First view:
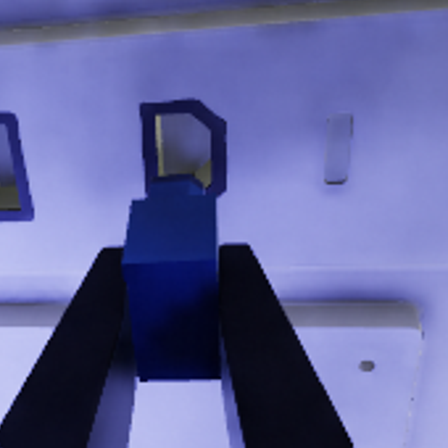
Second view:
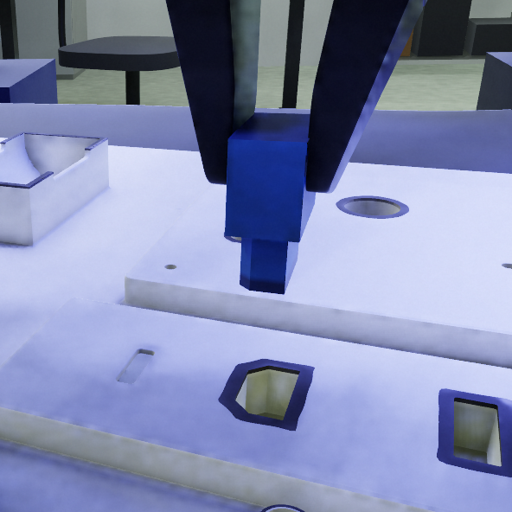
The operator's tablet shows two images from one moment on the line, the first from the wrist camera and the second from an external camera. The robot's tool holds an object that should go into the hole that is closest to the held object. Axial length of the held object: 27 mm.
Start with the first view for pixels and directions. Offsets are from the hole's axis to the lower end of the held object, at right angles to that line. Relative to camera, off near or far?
Near
